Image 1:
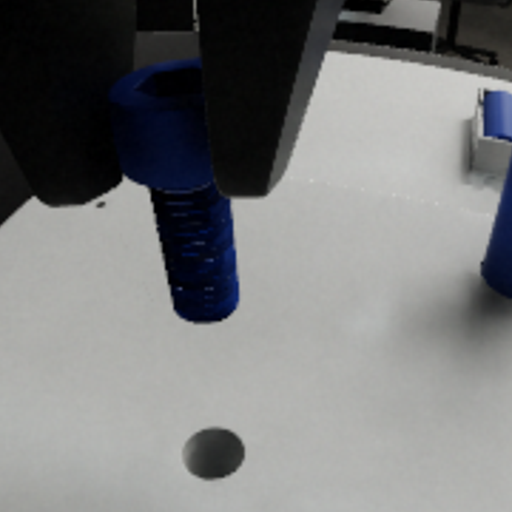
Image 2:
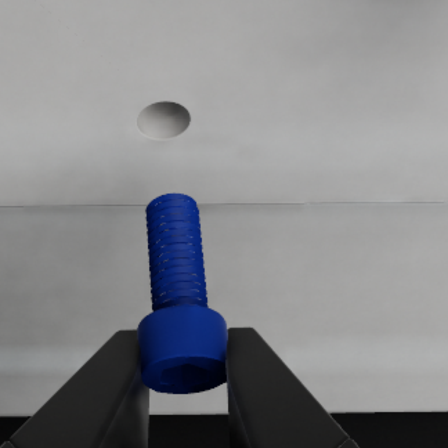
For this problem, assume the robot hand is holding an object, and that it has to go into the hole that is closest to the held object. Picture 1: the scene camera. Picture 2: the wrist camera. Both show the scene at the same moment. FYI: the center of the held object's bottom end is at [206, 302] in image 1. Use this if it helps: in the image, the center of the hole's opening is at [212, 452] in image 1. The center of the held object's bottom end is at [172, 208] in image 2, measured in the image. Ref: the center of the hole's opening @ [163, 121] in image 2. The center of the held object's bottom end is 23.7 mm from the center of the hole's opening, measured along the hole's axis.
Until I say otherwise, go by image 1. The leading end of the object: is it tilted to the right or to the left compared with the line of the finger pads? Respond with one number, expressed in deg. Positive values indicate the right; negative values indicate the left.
-4
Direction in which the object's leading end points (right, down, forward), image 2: [-0.02, -0.85, 0.52]

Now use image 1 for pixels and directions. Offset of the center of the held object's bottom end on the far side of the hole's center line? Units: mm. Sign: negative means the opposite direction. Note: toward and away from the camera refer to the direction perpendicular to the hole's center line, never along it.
4.9
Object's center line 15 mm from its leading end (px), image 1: [191, 199]

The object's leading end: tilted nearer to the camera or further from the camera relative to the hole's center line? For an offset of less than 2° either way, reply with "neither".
Further
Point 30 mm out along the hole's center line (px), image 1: [187, 289]
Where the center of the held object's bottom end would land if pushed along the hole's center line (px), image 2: [162, 99]
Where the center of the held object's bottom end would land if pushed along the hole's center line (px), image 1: [222, 424]
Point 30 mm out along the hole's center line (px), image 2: [175, 262]
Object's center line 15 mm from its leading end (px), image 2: [178, 293]

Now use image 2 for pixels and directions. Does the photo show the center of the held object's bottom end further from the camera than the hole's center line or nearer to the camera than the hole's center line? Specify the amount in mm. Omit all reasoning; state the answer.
5.3 mm nearer

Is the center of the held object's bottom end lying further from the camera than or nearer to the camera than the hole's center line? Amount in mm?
5.3 mm nearer
